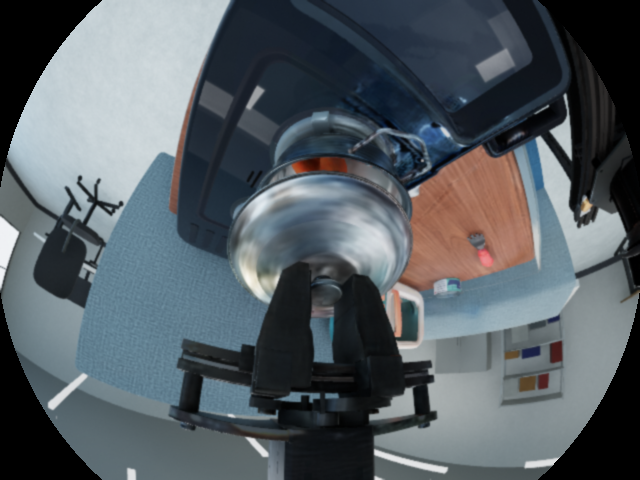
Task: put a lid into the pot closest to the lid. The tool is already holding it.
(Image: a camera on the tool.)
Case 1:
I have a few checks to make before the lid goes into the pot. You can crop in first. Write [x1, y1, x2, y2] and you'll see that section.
[160, 80, 500, 420]
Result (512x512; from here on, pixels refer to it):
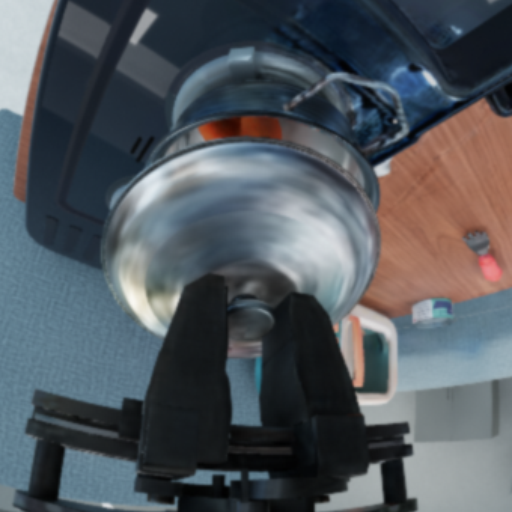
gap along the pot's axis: 36.6 mm
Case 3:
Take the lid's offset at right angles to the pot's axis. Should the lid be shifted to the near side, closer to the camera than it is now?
No
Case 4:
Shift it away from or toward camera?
Away
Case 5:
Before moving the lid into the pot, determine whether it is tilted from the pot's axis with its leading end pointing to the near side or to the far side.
far side
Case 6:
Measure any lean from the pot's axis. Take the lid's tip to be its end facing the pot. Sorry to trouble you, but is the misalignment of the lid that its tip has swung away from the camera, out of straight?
Yes
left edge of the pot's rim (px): (148, 193)
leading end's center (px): (243, 271)
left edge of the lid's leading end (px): (105, 266)
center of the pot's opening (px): (259, 205)
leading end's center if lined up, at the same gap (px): (250, 286)
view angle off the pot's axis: 55.5°
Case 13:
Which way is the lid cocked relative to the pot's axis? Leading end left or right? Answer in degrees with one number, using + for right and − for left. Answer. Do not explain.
-8.2
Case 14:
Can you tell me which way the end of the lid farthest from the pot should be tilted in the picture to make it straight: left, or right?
Left
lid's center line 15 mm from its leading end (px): (245, 304)
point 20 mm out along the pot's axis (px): (255, 247)
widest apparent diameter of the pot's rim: 229 px
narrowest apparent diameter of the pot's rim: 137 px
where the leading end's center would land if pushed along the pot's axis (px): (254, 185)
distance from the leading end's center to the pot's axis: 13.8 mm
